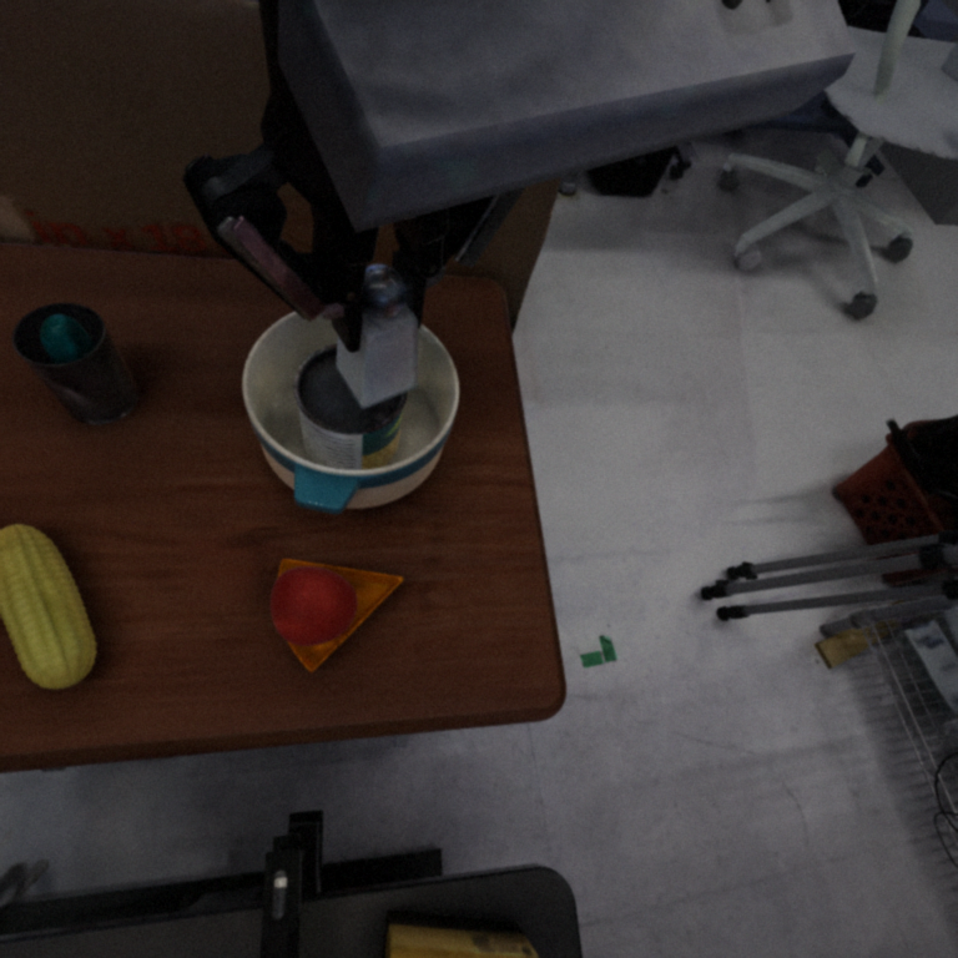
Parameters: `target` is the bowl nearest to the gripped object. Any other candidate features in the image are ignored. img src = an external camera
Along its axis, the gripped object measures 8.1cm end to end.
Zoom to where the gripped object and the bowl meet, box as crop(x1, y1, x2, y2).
crop(220, 220, 640, 640)
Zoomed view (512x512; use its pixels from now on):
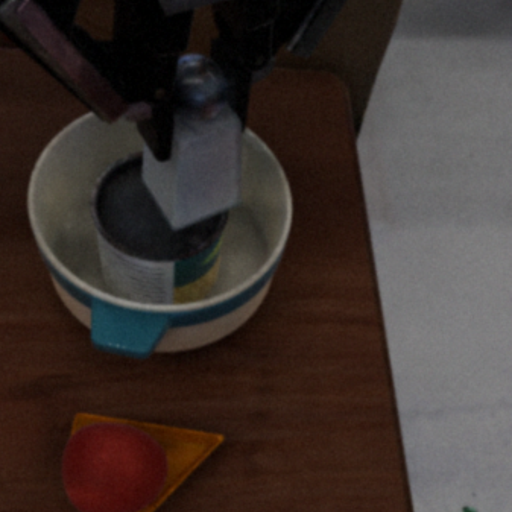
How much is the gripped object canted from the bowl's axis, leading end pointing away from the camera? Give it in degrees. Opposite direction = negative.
0
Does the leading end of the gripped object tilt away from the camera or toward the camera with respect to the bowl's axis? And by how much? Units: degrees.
0°
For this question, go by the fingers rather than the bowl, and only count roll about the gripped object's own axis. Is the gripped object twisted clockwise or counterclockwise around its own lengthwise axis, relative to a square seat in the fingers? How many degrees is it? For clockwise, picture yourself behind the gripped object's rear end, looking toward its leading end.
0°
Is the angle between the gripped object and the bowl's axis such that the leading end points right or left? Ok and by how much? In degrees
Right, 1°
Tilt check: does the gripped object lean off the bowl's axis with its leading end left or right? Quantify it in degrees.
Right, 1°
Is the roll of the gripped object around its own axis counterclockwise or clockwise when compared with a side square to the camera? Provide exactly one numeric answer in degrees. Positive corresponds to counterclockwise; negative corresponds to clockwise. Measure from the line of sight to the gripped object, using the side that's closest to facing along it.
29
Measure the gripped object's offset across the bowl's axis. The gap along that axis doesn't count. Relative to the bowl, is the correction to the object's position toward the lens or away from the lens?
Away from the lens
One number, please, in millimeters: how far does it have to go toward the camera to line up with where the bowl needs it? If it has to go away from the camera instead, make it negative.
-2.9 mm
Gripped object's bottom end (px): (191, 193)
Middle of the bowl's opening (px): (164, 195)
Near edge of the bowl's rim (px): (161, 304)
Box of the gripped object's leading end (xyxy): [140, 155, 242, 233]
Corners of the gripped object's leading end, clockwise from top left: (140, 180), (209, 155), (242, 205), (172, 233)
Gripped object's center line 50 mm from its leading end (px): (194, 119)
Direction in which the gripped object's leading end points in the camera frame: [-0.17, 0.45, 0.87]
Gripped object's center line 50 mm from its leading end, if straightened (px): (195, 120)
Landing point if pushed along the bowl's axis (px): (191, 201)
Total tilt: 1°
